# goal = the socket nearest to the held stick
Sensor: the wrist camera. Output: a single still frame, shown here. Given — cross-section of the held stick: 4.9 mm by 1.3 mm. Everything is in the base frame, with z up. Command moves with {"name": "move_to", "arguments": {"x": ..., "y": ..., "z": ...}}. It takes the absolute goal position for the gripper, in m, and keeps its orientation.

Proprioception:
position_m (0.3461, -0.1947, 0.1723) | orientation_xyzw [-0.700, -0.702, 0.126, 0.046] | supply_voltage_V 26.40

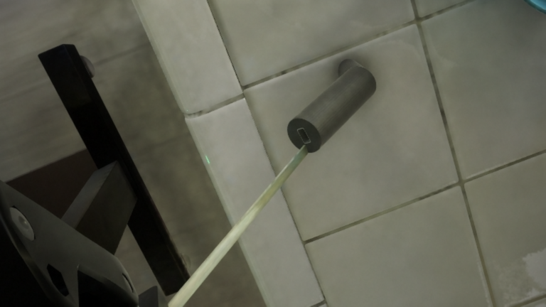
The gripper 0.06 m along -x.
{"name": "move_to", "arguments": {"x": 0.2861, "y": -0.1947, "z": 0.1723}}
